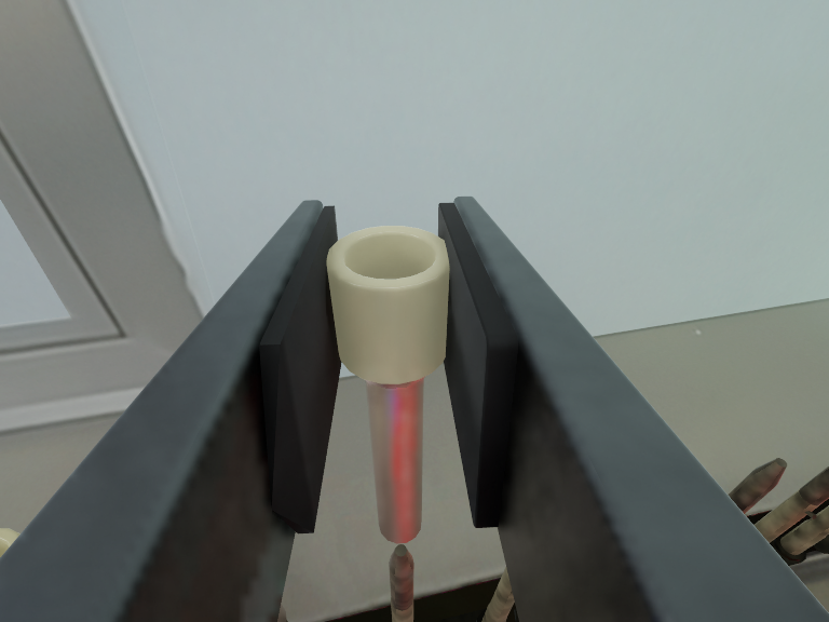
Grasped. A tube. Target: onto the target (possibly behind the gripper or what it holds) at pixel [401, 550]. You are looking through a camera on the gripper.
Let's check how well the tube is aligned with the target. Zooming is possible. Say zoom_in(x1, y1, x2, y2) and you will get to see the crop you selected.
zoom_in(290, 422, 490, 622)
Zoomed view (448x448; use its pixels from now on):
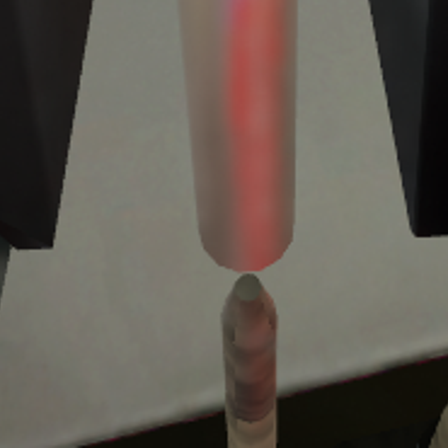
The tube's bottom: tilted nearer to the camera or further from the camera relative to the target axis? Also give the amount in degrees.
Nearer, 6°
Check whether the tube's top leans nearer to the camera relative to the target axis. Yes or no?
No
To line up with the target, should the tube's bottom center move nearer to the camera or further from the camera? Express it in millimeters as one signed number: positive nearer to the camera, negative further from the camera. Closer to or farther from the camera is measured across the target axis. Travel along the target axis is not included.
-4.7
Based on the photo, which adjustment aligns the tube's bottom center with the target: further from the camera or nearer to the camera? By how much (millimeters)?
Further, 4.7 mm
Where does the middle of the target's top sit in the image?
(248, 287)
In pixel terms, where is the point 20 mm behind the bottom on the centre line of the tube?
(242, 131)
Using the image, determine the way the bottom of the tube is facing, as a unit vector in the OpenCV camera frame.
[0.00, 0.80, 0.60]
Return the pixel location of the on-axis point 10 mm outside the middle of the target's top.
(247, 260)
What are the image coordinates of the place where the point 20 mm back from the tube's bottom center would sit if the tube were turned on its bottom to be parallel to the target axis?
(244, 149)
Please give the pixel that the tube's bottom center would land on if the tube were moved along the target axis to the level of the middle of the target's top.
(249, 320)
